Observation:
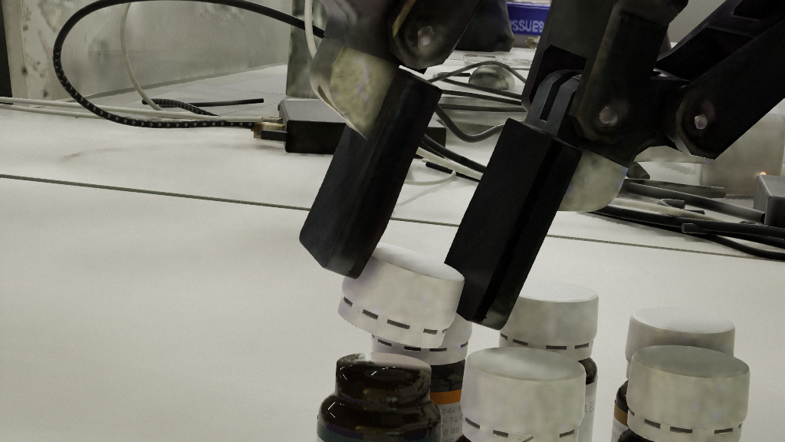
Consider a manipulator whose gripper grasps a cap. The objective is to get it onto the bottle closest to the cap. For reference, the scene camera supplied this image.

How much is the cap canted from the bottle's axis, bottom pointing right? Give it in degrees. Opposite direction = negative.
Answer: -14
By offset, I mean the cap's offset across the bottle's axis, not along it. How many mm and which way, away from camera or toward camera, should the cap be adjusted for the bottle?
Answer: 2.3 mm away from the camera.
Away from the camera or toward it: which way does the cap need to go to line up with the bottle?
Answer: away
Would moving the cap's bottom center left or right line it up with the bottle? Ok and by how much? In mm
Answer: 0.5 mm left
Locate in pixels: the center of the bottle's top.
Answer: (384, 365)
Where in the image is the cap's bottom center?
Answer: (389, 327)
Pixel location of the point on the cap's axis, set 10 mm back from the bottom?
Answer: (405, 277)
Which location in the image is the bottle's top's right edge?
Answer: (432, 369)
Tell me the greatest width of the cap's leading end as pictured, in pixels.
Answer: 109
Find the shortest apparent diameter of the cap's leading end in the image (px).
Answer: 25
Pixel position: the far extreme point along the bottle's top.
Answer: (384, 352)
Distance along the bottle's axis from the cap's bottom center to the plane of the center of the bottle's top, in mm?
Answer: 8.3 mm
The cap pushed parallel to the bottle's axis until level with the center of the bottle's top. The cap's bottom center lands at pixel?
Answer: (386, 369)
